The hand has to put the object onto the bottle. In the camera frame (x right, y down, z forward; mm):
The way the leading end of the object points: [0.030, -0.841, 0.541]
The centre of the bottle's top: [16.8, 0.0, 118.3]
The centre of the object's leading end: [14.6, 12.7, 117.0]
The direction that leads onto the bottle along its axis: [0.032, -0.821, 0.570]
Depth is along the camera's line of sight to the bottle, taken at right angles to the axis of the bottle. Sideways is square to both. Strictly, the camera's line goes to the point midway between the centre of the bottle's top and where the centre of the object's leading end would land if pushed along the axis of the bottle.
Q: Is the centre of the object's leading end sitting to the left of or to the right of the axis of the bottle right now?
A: left
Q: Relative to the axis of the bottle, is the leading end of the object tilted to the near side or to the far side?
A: near side
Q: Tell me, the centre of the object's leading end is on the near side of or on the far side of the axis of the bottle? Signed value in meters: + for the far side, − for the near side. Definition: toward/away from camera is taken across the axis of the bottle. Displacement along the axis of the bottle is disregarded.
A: 0.0058
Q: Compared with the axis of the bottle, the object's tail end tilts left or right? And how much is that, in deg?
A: 0.1 deg left
